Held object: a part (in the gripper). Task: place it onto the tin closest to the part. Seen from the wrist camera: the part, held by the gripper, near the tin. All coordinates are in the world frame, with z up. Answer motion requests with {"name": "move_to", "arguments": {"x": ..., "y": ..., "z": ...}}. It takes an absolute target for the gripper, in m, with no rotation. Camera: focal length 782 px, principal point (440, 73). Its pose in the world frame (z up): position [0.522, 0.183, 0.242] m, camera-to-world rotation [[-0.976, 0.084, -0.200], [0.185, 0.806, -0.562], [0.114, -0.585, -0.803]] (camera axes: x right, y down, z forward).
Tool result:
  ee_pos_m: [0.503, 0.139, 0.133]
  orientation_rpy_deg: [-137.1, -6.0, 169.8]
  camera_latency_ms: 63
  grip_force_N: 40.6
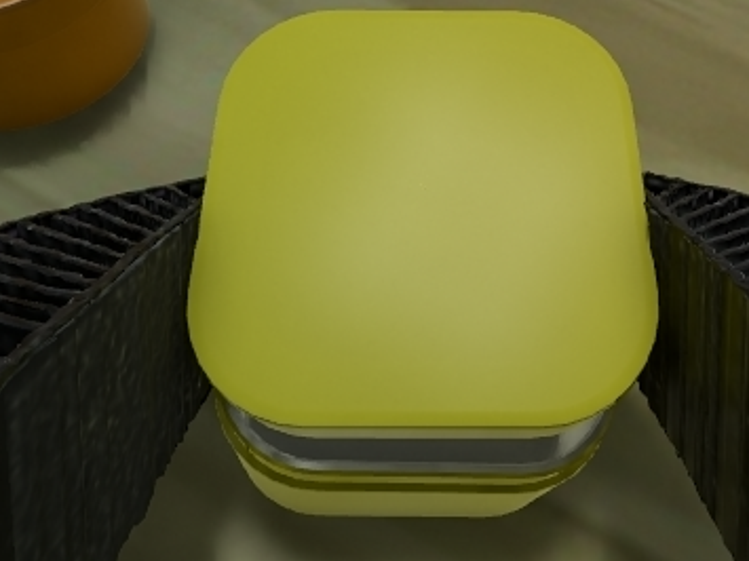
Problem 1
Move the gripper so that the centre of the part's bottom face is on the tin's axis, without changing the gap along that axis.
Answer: {"name": "move_to", "arguments": {"x": 0.503, "y": 0.143, "z": 0.133}}
